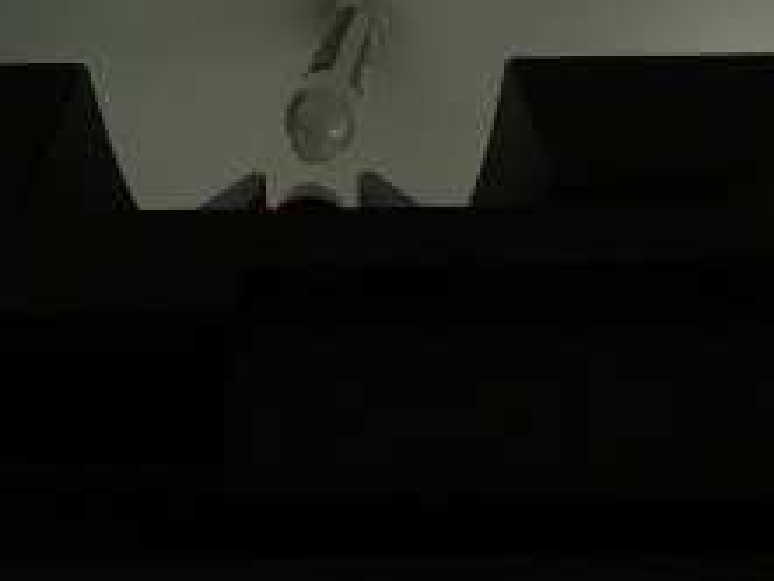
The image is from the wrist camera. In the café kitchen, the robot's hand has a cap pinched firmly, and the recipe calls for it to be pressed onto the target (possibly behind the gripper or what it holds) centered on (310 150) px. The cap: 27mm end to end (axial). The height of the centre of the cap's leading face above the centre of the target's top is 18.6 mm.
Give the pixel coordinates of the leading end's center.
(312, 223)

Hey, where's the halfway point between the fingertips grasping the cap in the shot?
(308, 191)

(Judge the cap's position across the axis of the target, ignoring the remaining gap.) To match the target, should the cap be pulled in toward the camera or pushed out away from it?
Pulled in

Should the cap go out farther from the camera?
No

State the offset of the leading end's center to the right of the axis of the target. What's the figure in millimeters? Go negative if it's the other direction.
4.2

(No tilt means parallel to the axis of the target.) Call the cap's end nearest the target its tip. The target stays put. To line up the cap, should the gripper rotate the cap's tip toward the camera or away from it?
Rotate the tip 14° toward the camera.

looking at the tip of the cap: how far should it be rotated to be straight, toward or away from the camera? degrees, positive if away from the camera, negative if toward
-14°
